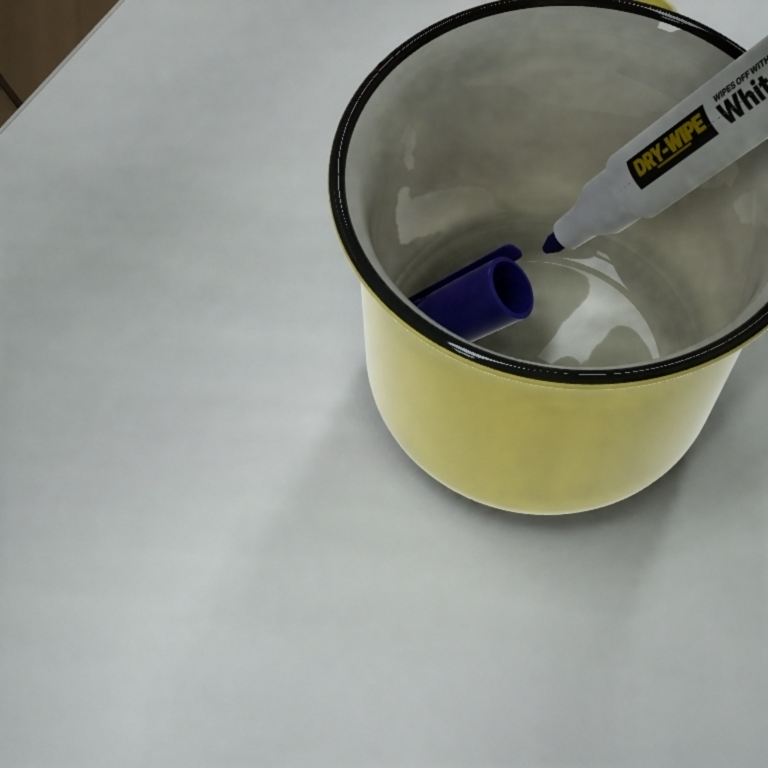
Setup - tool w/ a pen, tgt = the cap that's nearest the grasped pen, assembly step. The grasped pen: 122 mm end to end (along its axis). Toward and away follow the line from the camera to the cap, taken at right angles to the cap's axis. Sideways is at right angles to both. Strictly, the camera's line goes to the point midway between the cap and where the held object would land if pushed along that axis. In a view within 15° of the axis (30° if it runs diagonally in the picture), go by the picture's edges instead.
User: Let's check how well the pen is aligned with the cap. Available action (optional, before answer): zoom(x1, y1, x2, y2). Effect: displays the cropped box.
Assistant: zoom(410, 150, 690, 430)
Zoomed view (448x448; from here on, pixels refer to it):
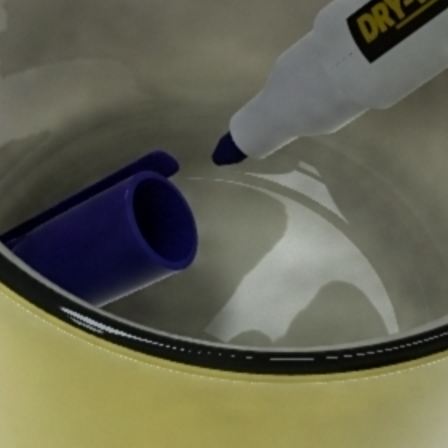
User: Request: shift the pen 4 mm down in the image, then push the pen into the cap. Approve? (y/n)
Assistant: No. Tilt the pen's back end 7° down in the image and 7° away from the camera, pivoting on its leading end. Then make that move, and slide it straight in.
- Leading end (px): (215, 161)
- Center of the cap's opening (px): (163, 219)
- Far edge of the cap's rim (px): (186, 208)
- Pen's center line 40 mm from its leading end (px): (424, 8)
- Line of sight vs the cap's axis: 55°
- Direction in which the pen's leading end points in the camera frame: [-0.52, 0.37, 0.77]
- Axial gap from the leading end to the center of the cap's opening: 13 mm
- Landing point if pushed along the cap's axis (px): (146, 196)
